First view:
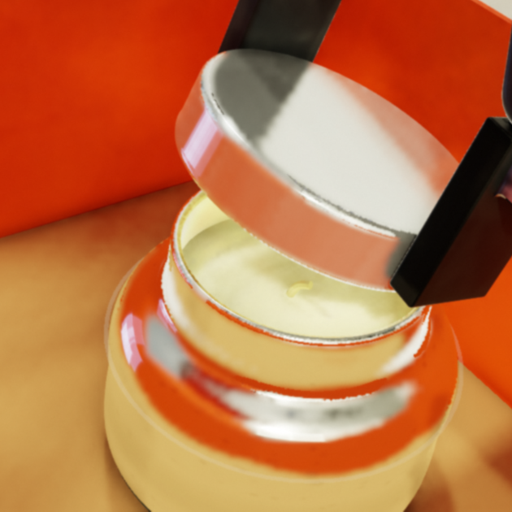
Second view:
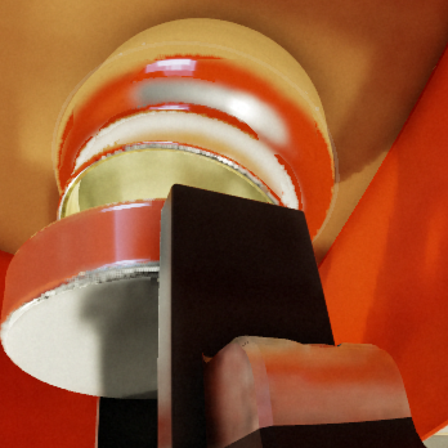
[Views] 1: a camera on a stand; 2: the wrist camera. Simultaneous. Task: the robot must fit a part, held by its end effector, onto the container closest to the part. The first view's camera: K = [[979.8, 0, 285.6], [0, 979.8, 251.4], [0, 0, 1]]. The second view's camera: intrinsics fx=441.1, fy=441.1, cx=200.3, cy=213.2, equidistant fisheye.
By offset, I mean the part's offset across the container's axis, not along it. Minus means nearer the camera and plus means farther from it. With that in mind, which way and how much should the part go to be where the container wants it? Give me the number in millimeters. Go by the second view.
+0.7 mm
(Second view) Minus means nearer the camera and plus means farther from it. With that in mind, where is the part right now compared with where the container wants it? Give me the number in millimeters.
-0.7 mm
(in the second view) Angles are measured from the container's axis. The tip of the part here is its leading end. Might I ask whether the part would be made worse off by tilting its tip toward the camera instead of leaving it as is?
Yes
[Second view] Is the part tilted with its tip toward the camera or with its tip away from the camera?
It's tilted 7° with its tip toward the camera.
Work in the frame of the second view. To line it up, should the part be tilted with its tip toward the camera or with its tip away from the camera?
Tilt it 7° with its tip away from the camera.
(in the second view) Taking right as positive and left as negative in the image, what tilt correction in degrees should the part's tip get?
17°
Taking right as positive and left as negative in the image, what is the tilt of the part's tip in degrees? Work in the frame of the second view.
-17°
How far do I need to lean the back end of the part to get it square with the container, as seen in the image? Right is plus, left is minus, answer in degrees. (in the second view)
-17°
